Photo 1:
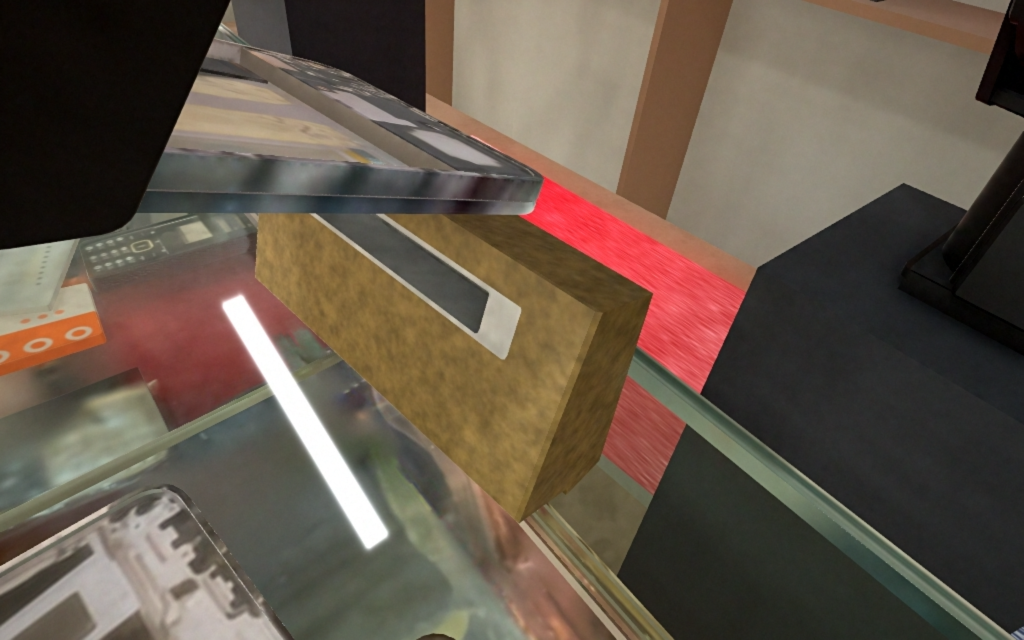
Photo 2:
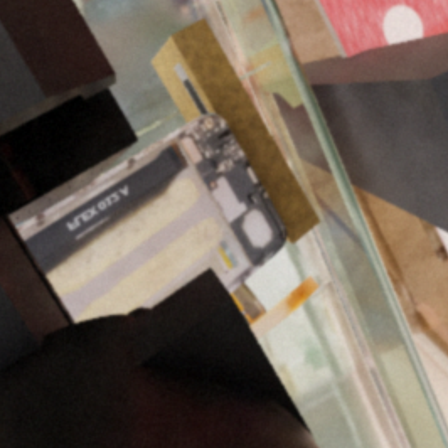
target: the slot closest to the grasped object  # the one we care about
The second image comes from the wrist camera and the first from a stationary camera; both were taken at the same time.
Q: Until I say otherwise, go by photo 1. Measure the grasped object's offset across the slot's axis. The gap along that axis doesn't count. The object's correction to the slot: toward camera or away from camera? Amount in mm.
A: Away from camera, 27 mm.

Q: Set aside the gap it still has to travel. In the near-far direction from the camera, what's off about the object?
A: It's too near the camera.

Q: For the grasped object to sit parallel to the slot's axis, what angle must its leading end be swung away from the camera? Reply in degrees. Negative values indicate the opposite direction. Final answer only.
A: -2

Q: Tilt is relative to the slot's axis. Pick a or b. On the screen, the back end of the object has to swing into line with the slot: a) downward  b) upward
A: a

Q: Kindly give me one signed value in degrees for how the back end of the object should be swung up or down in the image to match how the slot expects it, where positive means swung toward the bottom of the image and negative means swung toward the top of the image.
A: +5°

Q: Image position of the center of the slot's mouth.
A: [379, 239]

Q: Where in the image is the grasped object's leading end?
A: [429, 131]

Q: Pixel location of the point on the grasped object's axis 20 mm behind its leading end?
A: [342, 118]

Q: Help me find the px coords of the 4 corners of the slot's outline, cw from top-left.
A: [300, 162], [489, 292], [477, 335], [297, 199]

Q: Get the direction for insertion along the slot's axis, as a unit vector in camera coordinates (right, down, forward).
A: [0.65, -0.22, 0.73]

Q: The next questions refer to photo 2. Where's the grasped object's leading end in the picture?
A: [253, 174]

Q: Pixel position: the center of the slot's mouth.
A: [220, 140]

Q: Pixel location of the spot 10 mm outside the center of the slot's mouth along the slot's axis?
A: [205, 150]

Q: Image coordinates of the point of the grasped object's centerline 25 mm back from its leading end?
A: [209, 206]

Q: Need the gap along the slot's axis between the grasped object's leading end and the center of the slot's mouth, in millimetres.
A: 5

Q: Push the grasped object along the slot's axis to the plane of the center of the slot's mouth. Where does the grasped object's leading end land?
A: [261, 167]

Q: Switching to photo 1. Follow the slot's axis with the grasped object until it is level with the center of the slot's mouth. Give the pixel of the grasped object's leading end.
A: [448, 131]

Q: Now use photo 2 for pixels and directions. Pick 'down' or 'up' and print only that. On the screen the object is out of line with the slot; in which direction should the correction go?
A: up

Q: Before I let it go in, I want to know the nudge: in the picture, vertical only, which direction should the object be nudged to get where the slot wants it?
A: Up
